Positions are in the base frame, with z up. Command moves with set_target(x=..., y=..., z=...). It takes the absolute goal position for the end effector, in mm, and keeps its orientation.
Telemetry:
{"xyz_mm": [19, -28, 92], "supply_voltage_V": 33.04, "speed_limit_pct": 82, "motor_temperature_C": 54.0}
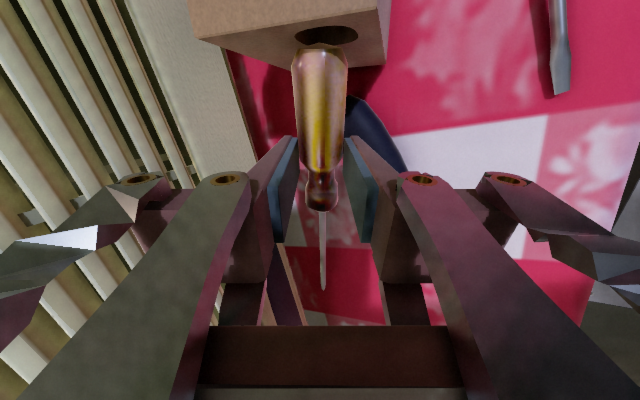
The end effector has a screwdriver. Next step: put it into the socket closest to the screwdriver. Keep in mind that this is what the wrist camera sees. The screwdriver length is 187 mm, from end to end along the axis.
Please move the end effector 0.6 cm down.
set_target(x=19, y=-28, z=86)
